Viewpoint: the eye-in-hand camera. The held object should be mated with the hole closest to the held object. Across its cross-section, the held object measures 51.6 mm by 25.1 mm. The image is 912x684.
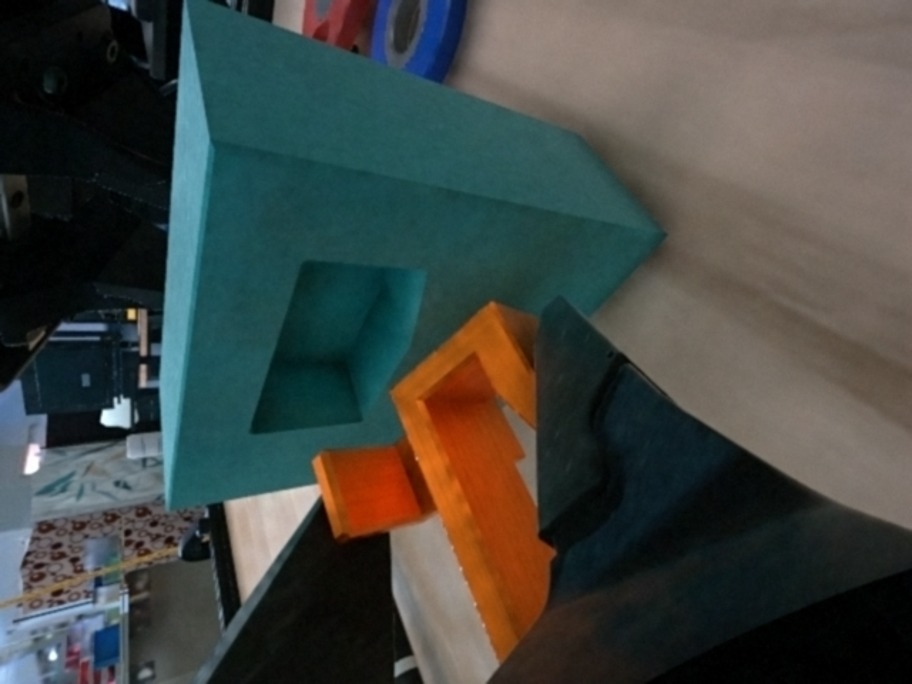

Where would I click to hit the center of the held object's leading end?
(432,392)
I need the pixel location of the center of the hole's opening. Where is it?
(340,362)
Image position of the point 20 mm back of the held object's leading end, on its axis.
(474,486)
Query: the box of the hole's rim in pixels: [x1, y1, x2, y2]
[251, 262, 425, 434]
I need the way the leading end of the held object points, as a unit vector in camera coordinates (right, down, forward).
[-0.40, -0.80, 0.44]
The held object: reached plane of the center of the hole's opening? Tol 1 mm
No
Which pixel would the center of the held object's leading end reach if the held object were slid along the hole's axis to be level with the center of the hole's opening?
(410,338)
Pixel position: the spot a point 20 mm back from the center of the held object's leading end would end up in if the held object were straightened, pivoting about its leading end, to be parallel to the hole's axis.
(470,487)
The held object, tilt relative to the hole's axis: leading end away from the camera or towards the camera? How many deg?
4° towards
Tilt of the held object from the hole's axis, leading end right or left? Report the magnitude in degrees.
2° left
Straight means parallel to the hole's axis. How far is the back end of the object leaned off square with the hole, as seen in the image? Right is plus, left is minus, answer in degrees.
2°
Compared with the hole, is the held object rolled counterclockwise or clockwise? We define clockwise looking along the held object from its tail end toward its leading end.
Clockwise
